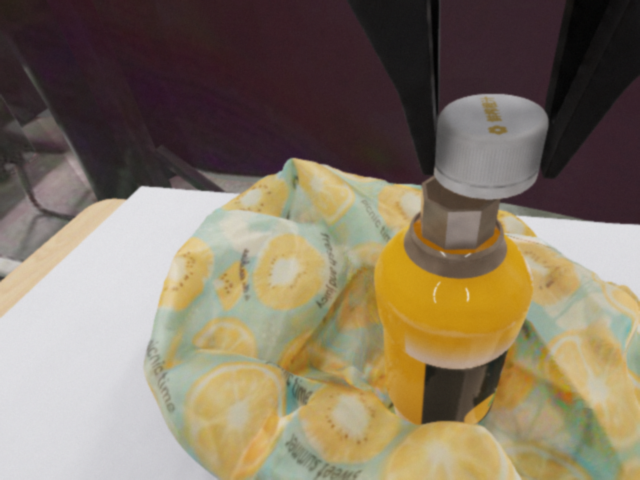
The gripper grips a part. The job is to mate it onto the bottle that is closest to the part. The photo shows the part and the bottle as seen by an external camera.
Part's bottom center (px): [483, 170]
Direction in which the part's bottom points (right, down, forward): [0.13, 0.74, 0.66]
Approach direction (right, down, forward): [0.12, 0.75, 0.64]
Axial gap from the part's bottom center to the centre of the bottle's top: 7.3 mm
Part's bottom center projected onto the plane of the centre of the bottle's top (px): [480, 189]
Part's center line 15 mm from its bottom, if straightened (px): [489, 126]
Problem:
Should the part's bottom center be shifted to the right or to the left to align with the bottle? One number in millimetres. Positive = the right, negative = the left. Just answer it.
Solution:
-6.5
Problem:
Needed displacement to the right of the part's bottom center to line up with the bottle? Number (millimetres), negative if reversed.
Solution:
-6.5
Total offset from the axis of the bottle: 6.6 mm
